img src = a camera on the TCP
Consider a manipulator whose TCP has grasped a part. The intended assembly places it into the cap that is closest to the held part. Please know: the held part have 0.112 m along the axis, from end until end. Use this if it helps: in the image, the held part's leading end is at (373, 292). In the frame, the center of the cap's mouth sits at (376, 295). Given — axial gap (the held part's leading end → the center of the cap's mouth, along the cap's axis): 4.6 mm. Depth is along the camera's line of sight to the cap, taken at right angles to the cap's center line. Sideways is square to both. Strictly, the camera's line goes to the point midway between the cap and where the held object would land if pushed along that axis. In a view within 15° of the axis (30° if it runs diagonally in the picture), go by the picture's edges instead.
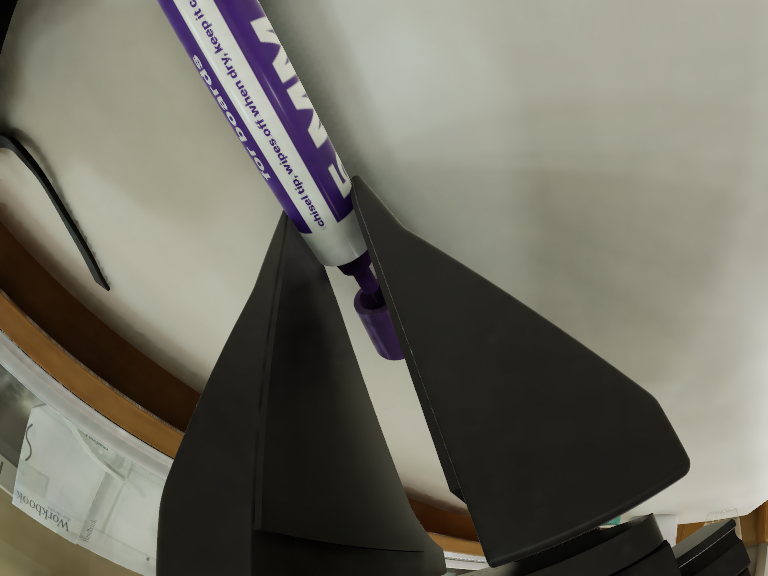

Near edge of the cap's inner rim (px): (382, 306)
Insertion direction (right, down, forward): [0.35, 0.67, 0.66]
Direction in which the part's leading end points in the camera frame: [0.35, 0.64, 0.68]
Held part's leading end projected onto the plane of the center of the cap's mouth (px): (378, 302)
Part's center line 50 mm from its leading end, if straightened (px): (288, 136)

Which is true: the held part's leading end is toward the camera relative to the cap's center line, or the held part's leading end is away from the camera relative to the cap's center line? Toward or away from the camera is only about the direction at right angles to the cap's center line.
Toward

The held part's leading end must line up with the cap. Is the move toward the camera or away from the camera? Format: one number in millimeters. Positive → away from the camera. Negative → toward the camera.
3.3

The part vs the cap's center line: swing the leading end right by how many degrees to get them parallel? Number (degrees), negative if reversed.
-0.9

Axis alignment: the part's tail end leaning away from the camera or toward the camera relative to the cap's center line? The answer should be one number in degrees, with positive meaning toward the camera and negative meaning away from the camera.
1.4
